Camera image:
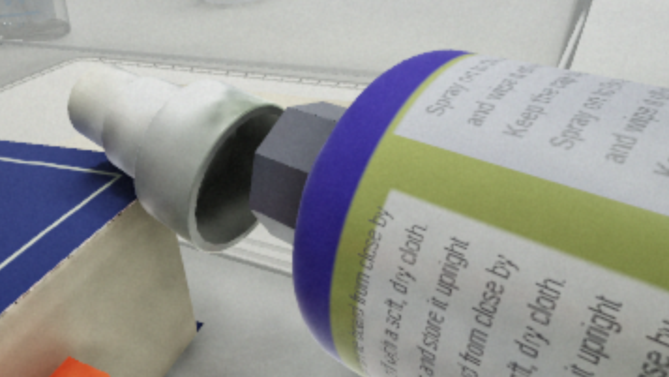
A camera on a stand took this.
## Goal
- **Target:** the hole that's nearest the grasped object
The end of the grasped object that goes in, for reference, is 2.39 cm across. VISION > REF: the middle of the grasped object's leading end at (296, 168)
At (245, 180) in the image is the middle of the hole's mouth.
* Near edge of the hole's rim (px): (208, 164)
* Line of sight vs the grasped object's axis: 56 degrees
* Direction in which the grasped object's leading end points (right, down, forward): [-0.68, -0.31, 0.67]
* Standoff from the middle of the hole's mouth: 8.2 mm
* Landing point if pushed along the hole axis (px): (261, 150)
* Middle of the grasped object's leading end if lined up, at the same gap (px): (279, 200)

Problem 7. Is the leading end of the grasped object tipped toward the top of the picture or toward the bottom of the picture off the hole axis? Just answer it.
Down

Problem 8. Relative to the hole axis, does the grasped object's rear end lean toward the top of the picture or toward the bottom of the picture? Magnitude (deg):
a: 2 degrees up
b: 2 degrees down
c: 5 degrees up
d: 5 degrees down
c

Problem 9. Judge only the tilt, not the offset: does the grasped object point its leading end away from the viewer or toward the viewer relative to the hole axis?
Away

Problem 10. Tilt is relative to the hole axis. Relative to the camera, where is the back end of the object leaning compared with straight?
Toward the camera

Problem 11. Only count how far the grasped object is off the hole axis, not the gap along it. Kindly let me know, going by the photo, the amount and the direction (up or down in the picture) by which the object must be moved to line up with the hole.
Down, 6.5 mm
